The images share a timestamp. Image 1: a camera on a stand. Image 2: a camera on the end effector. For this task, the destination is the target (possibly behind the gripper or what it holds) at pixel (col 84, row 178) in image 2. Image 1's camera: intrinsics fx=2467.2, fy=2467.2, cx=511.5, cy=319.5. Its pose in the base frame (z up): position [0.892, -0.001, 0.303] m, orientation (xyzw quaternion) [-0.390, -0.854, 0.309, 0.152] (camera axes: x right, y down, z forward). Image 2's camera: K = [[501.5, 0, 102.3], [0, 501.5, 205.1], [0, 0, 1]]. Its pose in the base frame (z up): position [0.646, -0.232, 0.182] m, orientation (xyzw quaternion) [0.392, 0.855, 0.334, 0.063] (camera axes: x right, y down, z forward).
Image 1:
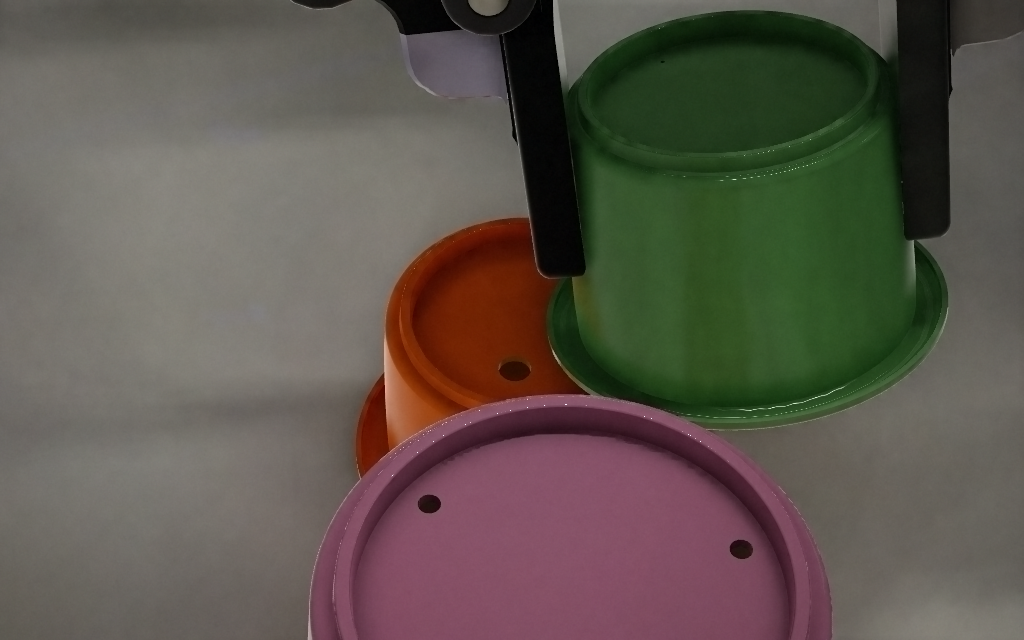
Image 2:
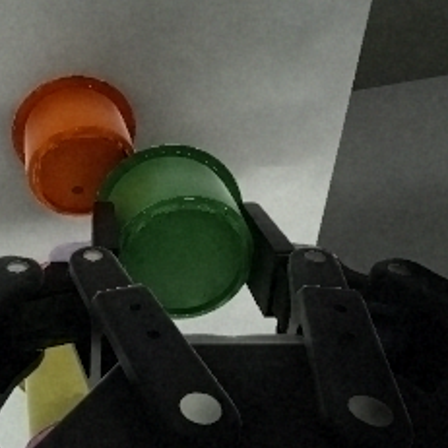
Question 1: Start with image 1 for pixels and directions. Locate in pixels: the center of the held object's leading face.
[746, 315]

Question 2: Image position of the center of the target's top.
[527, 309]

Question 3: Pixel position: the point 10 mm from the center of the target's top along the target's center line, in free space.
[528, 263]

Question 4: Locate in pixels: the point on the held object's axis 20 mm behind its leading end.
[736, 191]

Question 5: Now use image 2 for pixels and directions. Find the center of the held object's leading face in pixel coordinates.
[167, 215]

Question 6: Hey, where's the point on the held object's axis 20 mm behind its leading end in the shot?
[175, 239]

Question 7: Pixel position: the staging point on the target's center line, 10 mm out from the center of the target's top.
[87, 194]

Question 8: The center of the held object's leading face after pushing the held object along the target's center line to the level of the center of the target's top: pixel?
[159, 196]

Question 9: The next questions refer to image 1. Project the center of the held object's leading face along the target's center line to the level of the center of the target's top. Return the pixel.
[738, 367]

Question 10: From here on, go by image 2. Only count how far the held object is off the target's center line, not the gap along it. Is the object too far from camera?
Yes

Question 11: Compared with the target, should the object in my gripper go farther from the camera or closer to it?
It should go closer to the camera.

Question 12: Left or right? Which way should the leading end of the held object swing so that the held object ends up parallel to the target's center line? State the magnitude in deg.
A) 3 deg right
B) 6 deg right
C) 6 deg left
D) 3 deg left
D

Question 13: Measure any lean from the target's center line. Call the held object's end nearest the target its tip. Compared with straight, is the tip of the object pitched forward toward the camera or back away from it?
The tip is pitched back away from the camera.

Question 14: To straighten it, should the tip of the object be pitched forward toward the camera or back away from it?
The tip should be pitched forward toward the camera.

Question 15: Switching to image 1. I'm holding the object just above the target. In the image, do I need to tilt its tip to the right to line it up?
No

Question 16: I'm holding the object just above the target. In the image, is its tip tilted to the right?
Yes
